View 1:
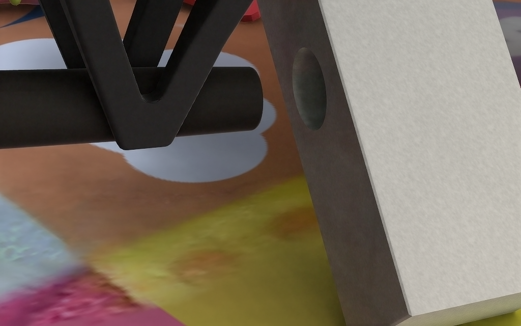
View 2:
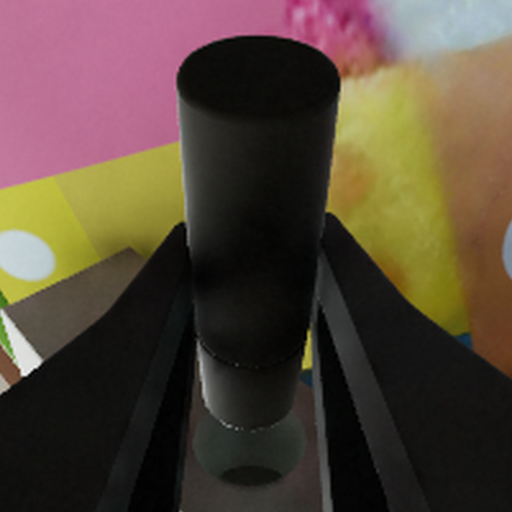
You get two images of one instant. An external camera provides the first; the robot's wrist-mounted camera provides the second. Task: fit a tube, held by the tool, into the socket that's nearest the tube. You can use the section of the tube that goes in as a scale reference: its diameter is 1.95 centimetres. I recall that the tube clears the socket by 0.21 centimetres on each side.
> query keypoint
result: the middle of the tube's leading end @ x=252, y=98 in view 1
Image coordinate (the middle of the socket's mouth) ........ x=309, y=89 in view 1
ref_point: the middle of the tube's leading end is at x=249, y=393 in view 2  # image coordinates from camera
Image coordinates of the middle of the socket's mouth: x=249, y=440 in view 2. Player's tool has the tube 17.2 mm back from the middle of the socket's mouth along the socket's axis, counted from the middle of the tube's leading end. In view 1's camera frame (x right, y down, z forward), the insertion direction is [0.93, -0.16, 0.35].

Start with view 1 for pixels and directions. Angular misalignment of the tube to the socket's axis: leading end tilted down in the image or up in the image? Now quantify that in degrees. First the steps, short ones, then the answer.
Leading end at x=252, y=98
50 mm back along its center line: x=78, y=106
If it were straight, that would be at x=79, y=124
The difference has a component of 18.3 px up in the image
At about 3.75 px/mm, that's 18.3 / 3.75 = 4.9 mm
Its back end leans asin(4.9 / 50) = 6° that way, so its leading end points down in the image
Answer: 6° down

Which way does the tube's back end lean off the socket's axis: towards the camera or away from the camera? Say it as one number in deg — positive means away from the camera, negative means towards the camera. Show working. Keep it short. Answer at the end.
If it were straight, the tube would be seen about 70° from end-on
It's seen about 69° from end-on
Its back end leans 70 - 69 = 1° towards the camera, so its leading end points away from the camera
Answer: -1

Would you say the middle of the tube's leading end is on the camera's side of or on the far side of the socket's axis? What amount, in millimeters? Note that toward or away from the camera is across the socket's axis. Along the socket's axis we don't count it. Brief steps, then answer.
View 1: leading end at x=252, y=98, socket at x=309, y=89
View 2: leading end at x=249, y=393, socket at x=249, y=440
Let g be the gap along the axis, d the offset away from view 1's camera, and s the offset downward in view 1
s ≈ 0.2 mm
In view 1 it looks 16.0 mm out along the axis: 0.92 g + 0.39 d = 16.0
In view 2 it looks 0.2 mm across the axis (right is positive): 0.91 d - 0.41 s = 0.2
Solving: g = 17.3 mm, d = 0.3 mm
Answer: 0.3 mm to the far side
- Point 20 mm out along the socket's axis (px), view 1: x=243, y=99
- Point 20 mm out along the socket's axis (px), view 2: x=248, y=386
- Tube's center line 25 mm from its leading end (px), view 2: x=252, y=319
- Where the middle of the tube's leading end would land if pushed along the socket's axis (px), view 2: x=250, y=439
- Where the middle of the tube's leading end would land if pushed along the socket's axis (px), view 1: x=308, y=89
